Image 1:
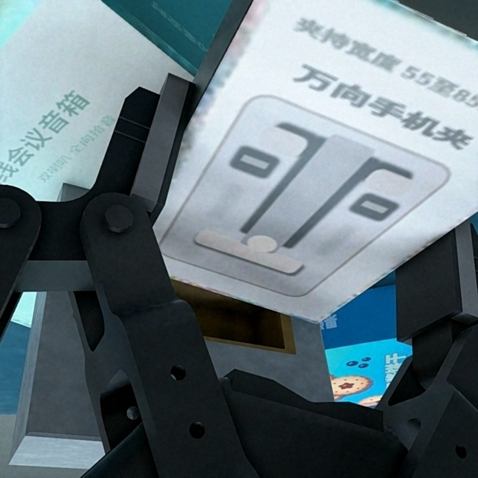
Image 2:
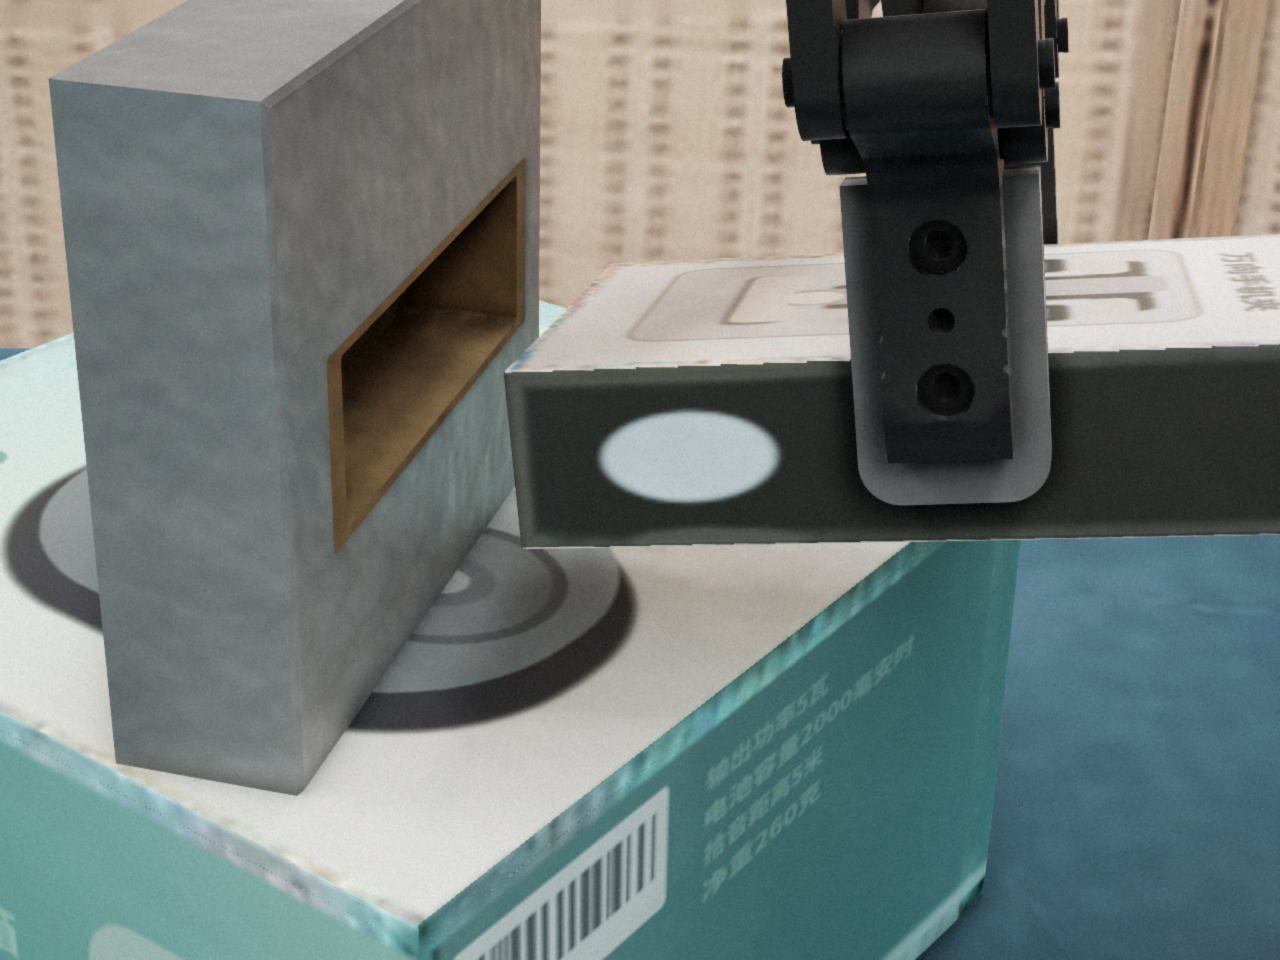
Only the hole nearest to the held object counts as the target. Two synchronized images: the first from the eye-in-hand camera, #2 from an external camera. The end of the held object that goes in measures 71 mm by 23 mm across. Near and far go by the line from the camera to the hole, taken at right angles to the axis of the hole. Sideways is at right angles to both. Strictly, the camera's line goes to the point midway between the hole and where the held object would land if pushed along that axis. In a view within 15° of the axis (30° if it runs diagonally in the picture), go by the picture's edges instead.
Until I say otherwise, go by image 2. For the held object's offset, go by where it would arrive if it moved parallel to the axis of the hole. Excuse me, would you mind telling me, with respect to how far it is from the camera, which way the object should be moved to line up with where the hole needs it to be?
Farther from the camera
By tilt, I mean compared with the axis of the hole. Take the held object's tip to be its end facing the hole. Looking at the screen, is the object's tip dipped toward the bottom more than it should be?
Yes
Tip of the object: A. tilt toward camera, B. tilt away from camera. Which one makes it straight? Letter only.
B
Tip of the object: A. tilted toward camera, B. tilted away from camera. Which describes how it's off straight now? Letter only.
A
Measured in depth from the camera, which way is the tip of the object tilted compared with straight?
Toward the camera
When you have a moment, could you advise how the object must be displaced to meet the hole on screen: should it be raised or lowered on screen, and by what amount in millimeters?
Raised, 5 mm
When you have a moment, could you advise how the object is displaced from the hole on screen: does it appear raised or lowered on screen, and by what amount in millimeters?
Lowered, 5 mm
